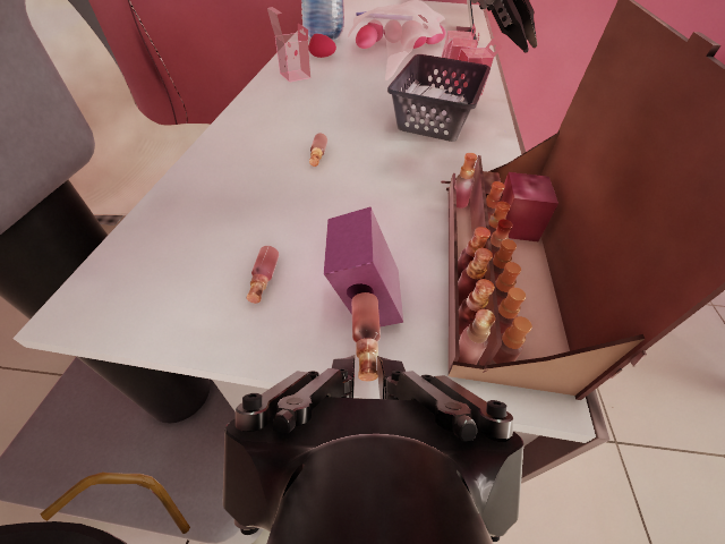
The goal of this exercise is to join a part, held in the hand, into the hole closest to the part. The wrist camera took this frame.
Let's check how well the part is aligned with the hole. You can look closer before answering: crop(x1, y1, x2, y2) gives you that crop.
crop(270, 250, 430, 410)
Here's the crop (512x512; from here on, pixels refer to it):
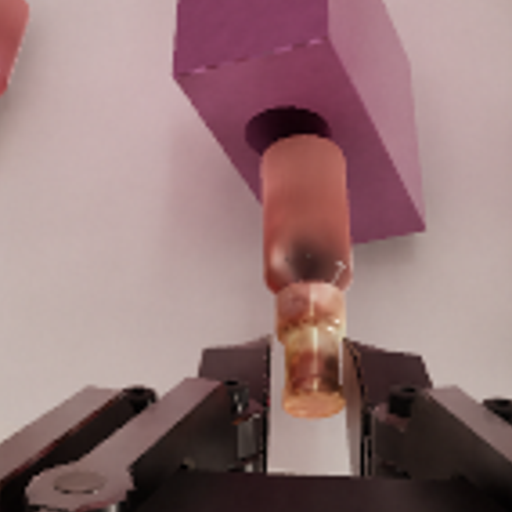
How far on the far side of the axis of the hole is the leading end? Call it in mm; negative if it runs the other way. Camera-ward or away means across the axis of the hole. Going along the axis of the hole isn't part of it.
1.6
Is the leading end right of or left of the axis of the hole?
right
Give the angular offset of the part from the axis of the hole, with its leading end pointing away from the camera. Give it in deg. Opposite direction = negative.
-1
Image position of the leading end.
(302, 155)
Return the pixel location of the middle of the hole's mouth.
(287, 134)
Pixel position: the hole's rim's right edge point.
(331, 133)
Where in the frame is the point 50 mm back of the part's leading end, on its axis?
(311, 363)
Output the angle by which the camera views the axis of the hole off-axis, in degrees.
53°
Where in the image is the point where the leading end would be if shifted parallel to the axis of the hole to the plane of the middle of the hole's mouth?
(302, 138)
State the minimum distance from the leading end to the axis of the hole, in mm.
3.8 mm
